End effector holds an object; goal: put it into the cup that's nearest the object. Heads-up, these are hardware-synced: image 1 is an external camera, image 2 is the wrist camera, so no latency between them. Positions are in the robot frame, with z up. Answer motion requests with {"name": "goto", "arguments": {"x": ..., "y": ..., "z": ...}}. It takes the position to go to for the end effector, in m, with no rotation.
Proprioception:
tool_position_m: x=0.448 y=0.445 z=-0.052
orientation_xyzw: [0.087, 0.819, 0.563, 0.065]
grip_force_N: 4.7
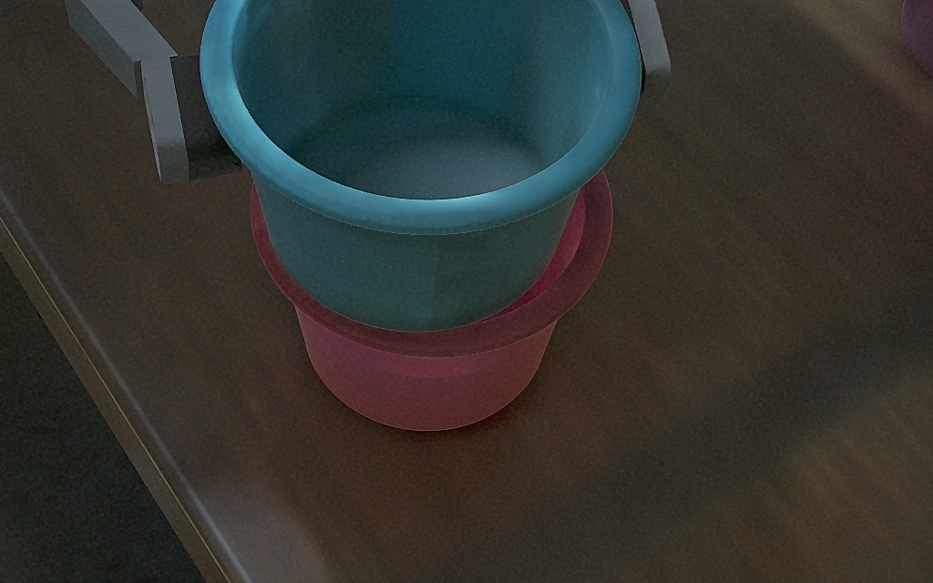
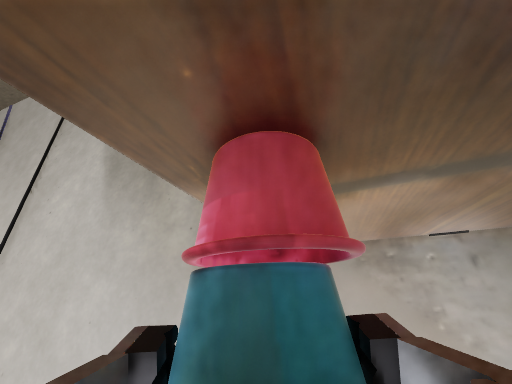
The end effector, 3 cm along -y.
{"name": "goto", "arguments": {"x": 0.448, "y": 0.415, "z": -0.052}}
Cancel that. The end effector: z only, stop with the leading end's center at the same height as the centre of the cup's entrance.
{"name": "goto", "arguments": {"x": 0.448, "y": 0.445, "z": -0.054}}
